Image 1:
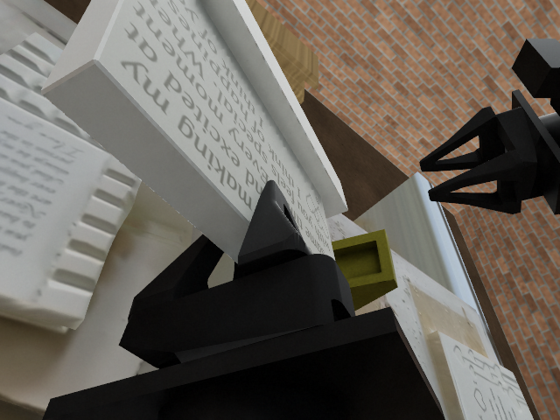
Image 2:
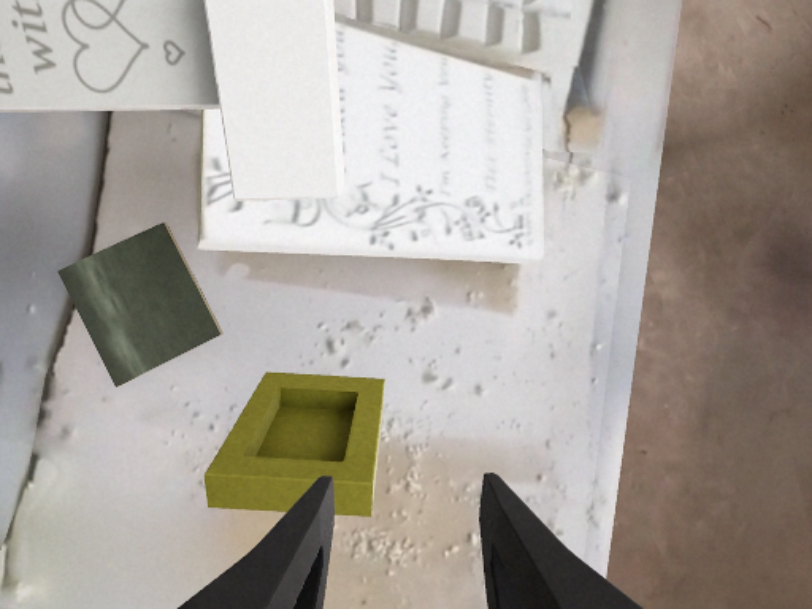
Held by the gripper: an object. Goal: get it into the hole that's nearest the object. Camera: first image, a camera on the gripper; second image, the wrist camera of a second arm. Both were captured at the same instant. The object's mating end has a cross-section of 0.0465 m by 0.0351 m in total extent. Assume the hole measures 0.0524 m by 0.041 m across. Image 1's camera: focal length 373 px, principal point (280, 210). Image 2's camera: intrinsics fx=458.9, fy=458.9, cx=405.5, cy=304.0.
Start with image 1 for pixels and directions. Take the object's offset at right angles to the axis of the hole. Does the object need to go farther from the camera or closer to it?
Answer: Farther from the camera, by 1.7 mm.
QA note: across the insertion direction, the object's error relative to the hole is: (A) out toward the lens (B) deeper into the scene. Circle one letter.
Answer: A
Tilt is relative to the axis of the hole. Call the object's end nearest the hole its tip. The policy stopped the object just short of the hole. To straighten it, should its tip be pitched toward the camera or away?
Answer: Its tip should be pitched toward the camera.
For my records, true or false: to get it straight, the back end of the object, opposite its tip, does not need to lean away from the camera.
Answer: False
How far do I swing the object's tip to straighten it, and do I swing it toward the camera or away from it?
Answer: 4°, toward the camera
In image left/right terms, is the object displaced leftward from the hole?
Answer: Yes
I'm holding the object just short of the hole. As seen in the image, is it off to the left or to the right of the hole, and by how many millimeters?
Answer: To the left, 2.9 mm
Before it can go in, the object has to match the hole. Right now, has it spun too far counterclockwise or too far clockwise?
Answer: counterclockwise
